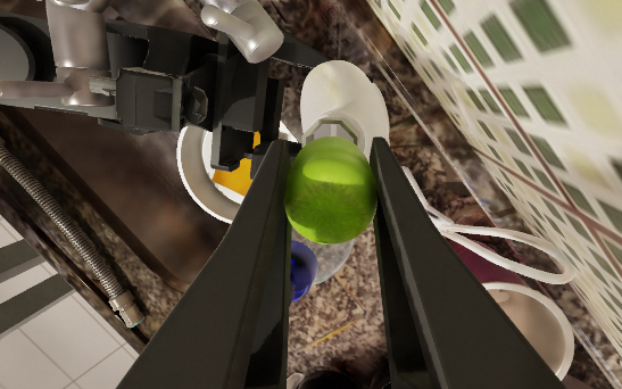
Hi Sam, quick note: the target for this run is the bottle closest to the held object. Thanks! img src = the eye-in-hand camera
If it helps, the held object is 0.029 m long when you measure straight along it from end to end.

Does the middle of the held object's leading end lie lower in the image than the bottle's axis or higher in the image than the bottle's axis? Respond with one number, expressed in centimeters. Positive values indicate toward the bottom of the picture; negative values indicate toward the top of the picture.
0.8

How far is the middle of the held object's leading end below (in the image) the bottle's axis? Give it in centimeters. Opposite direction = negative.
0.8

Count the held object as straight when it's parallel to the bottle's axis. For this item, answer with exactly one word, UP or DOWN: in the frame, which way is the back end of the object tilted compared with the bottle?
DOWN

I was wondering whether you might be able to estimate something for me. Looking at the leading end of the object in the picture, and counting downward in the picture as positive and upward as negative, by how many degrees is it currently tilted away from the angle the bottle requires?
-4°

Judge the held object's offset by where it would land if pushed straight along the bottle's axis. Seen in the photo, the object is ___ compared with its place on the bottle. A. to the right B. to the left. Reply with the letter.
A

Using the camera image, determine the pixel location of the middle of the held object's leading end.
[331, 173]

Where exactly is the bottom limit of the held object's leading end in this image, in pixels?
[332, 209]

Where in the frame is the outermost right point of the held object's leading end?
[369, 172]

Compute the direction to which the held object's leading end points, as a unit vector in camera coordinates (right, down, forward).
[-0.09, -0.29, 0.95]

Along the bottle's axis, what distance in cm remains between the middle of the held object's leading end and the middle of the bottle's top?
Hard to tell from nearly end-on: about 0.3 to 1.5 cm. A side view would settle it.

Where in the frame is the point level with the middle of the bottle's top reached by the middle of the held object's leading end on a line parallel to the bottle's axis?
[333, 170]
